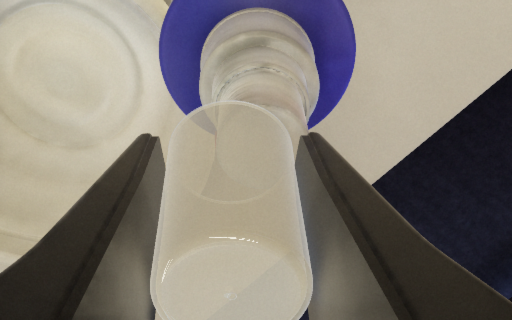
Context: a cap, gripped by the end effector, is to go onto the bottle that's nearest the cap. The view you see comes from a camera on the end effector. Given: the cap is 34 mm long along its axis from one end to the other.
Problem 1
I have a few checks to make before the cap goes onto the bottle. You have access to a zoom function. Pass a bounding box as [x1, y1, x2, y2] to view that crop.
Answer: [70, 10, 380, 320]
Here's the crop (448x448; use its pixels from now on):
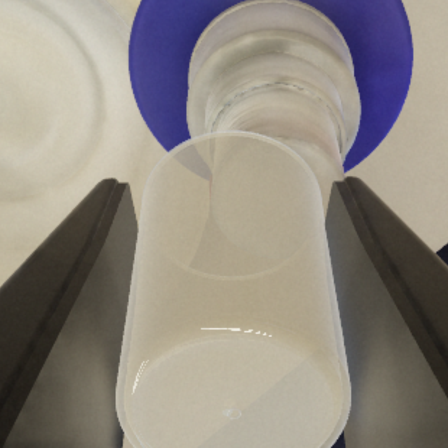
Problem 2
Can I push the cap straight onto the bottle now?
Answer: No. Tilt the cap's back end 5° closer to the camera, pivoting on its leading end. Shift the cap 5.9 mm right. Then slide it straight on.
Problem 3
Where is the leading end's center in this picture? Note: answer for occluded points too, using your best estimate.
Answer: (232, 209)
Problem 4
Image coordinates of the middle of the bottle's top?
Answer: (279, 203)
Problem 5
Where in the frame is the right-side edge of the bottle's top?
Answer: (349, 201)
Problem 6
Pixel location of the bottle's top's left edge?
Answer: (210, 205)
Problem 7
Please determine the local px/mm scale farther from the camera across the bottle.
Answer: 7.0
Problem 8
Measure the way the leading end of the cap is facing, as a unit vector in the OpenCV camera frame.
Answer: [-0.04, -0.56, 0.83]
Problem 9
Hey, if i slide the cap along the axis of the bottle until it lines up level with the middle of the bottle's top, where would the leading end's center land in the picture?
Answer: (232, 203)
